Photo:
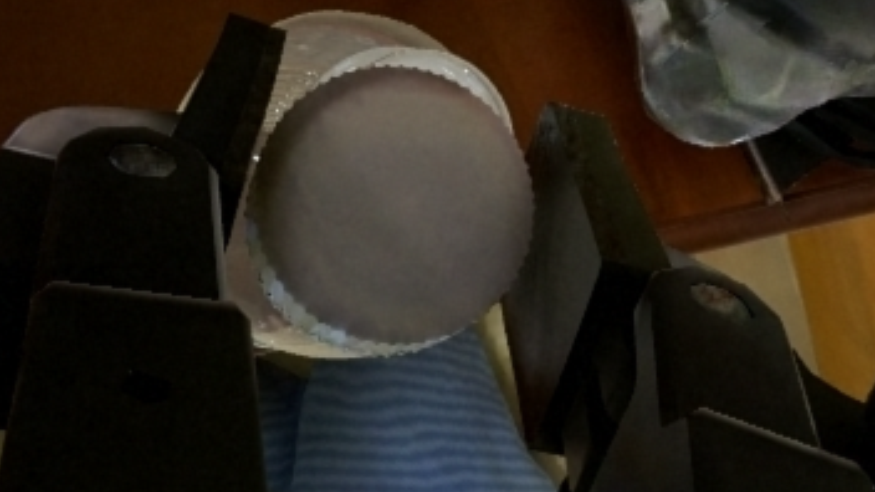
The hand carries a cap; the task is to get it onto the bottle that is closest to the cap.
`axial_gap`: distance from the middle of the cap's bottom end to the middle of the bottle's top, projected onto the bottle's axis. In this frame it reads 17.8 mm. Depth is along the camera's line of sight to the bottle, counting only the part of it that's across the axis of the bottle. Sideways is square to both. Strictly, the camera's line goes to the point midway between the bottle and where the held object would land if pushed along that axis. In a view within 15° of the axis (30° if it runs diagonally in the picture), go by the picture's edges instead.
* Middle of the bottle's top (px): (428, 137)
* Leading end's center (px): (377, 223)
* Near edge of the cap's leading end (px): (255, 280)
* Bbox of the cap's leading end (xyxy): [243, 97, 505, 357]
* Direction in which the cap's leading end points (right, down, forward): [-0.19, 0.28, 0.94]
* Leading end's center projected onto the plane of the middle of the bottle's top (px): (343, 234)
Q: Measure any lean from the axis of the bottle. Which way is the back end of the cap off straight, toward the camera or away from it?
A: Toward the camera, by 3°.
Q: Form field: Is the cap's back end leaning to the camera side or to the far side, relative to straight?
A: The back end leans 3° to the camera side.
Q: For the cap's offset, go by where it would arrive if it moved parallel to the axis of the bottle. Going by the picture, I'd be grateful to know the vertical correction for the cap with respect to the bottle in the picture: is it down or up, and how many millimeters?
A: Up, 7 mm
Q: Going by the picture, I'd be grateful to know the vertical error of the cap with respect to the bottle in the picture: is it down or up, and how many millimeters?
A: Down, 7 mm
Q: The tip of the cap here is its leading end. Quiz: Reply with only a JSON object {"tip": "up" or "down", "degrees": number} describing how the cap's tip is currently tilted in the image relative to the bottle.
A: {"tip": "down", "degrees": 7}
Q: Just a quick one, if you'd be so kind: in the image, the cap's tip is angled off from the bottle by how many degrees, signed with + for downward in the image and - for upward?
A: +7°
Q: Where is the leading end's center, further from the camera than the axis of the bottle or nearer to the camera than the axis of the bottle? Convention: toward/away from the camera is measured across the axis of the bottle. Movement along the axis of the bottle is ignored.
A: Nearer
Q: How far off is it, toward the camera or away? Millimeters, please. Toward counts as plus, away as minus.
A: +16 mm
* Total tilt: 8 degrees
